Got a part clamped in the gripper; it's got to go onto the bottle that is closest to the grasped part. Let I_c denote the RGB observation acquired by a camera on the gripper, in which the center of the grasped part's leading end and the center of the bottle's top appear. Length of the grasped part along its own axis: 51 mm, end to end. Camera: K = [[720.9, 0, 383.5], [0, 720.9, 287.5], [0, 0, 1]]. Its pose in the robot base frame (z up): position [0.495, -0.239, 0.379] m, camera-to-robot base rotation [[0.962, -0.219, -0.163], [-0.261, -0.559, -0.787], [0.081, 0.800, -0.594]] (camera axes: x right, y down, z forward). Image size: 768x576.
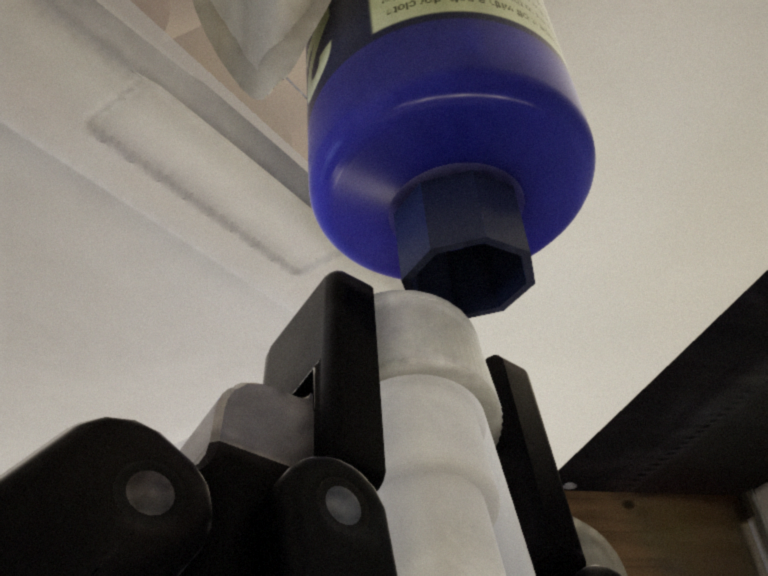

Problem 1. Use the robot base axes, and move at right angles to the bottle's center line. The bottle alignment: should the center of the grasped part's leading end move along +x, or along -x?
+x
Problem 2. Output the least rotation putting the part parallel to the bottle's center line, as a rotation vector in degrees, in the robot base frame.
[20, -7, 0]
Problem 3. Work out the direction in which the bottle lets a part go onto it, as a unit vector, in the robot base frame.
[0.00, 0.00, -1.00]
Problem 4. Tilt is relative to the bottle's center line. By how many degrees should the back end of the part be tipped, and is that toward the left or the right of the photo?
4.3°, toward the left.
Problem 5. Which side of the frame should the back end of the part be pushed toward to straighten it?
Left
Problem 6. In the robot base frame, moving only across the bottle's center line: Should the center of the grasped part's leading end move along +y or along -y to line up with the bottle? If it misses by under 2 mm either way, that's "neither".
+y
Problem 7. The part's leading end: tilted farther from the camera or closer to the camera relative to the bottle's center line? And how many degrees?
Farther, 20.8 degrees
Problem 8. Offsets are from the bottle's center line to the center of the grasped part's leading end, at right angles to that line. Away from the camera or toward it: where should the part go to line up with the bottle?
Toward it
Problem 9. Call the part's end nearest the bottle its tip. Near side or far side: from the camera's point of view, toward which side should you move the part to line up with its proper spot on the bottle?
Near side
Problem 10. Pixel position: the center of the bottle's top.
(469, 282)
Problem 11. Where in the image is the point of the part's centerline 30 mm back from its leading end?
(423, 505)
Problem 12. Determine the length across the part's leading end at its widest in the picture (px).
171 px
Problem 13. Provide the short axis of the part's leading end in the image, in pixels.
134 px
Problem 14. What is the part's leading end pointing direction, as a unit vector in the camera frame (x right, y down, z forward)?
[-0.10, -0.53, 0.84]
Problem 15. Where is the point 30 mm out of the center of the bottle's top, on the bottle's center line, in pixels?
(502, 457)
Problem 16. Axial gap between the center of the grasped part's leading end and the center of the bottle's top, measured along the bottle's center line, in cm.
0.87 cm
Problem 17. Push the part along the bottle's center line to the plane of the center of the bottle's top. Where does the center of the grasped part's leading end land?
(391, 317)
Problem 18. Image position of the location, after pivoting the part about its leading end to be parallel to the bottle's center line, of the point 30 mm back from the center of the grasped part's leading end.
(415, 548)
